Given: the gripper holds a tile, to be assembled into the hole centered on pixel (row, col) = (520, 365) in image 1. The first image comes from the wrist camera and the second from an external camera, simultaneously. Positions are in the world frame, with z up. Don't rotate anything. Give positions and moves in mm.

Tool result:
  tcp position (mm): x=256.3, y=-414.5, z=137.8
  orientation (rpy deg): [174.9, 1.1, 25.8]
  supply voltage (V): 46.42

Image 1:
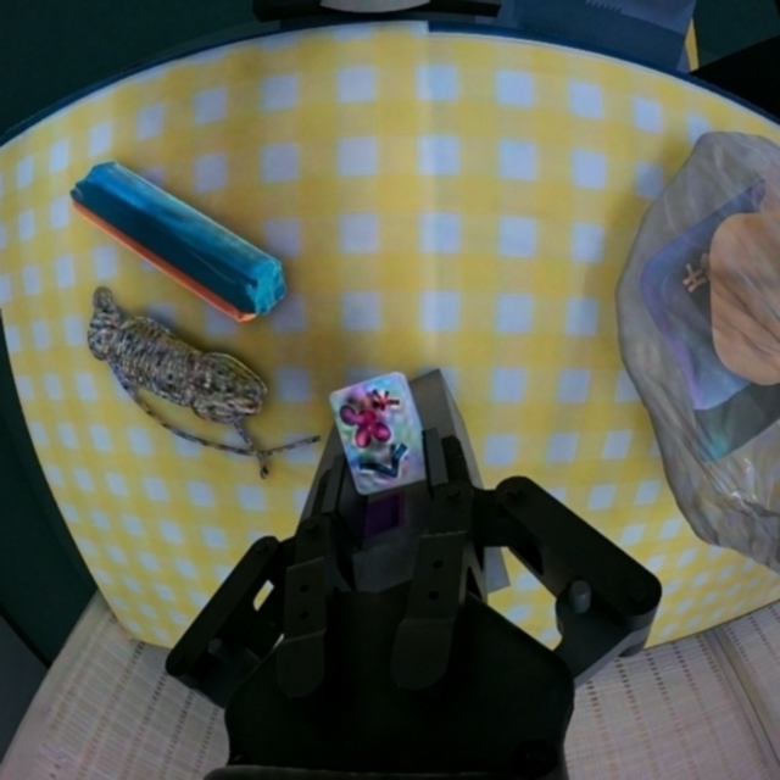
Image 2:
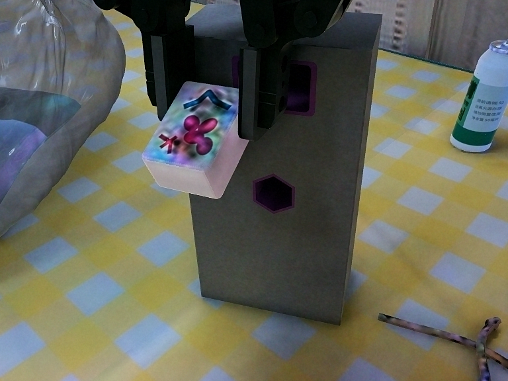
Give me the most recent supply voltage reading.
46.42 V
